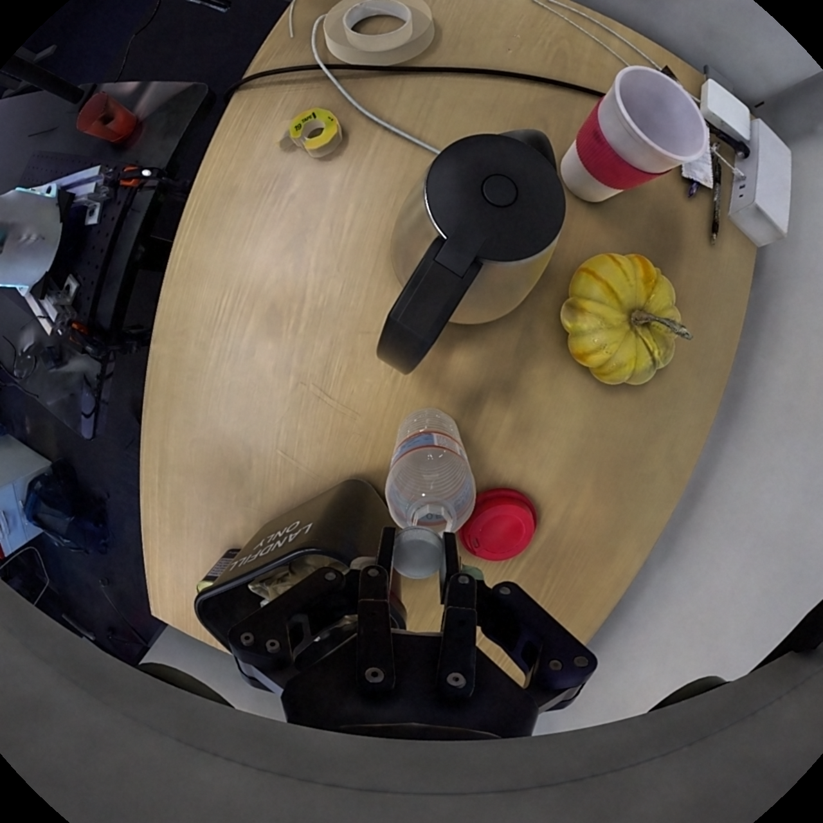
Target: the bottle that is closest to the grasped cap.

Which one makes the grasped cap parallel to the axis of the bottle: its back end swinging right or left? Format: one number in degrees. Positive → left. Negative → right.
-1
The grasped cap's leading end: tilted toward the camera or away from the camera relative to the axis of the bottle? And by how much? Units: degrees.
1° toward
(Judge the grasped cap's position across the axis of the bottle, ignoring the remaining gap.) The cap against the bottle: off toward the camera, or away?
away
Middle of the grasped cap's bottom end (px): (417, 547)
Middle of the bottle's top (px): (432, 528)
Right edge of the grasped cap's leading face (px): (443, 546)
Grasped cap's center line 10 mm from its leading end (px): (417, 557)
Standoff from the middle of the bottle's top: 16 mm
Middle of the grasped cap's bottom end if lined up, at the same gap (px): (432, 543)
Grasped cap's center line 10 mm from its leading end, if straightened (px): (417, 557)
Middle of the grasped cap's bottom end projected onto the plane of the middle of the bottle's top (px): (418, 531)
